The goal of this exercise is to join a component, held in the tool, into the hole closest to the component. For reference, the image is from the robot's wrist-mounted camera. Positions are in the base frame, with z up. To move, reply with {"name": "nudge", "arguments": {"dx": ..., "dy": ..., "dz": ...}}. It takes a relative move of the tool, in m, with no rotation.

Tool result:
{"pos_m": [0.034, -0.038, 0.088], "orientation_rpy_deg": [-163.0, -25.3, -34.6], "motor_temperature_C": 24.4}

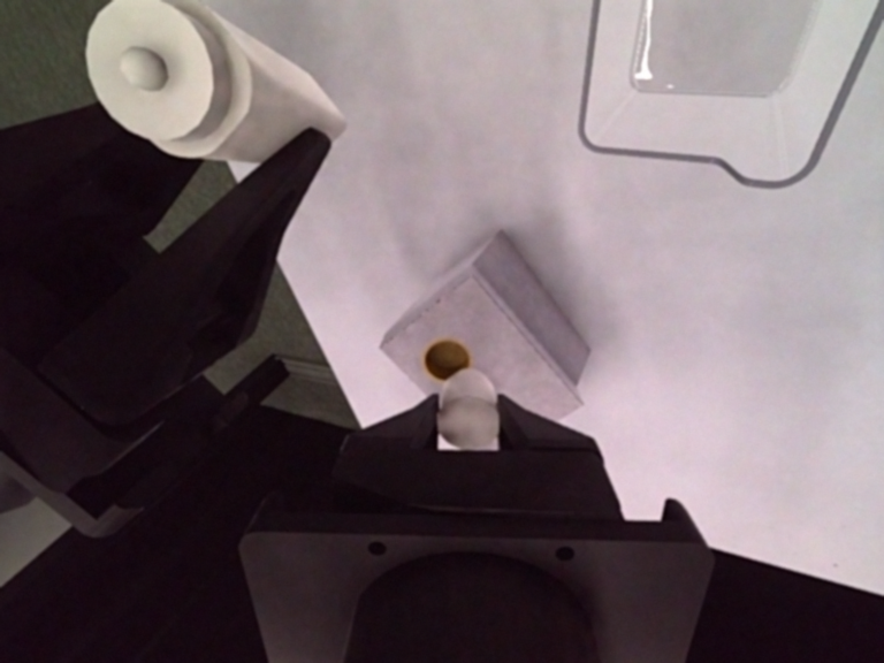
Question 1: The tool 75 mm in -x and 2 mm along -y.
{"name": "nudge", "arguments": {"dx": -0.075, "dy": -0.002, "dz": 0.000}}
